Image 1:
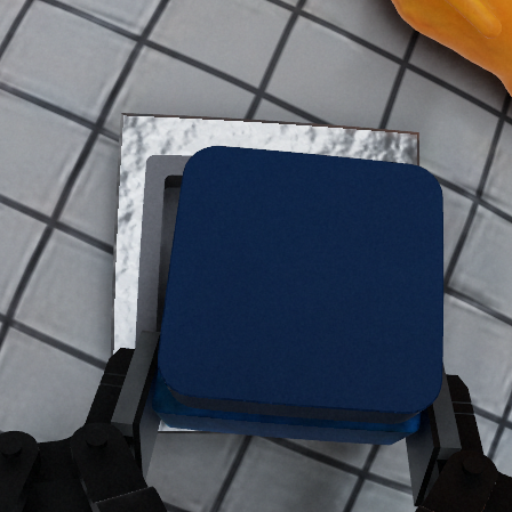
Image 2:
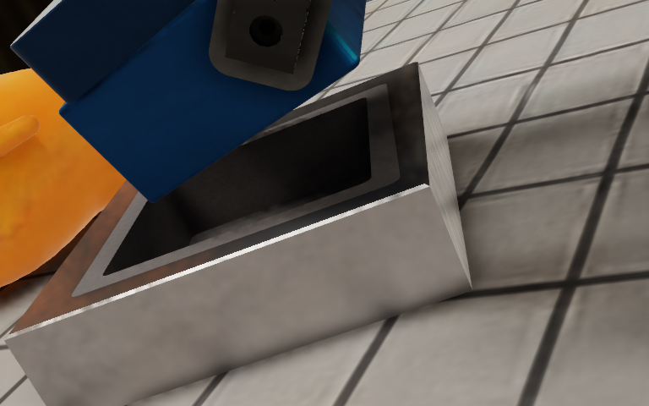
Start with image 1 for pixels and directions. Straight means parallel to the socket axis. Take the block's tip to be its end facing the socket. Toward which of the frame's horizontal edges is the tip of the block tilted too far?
Toward the bottom edge

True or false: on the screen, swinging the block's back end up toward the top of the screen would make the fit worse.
True

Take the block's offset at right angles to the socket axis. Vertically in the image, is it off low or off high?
Low

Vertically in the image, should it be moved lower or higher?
Higher

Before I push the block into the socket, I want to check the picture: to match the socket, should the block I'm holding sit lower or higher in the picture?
higher

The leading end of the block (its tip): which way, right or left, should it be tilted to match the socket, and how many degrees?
Left, 7°

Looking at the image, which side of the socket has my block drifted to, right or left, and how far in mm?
Right, 5 mm

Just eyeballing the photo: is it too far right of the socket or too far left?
It's too far right.

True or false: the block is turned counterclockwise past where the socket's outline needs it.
False

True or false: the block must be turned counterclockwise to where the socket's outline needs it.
True
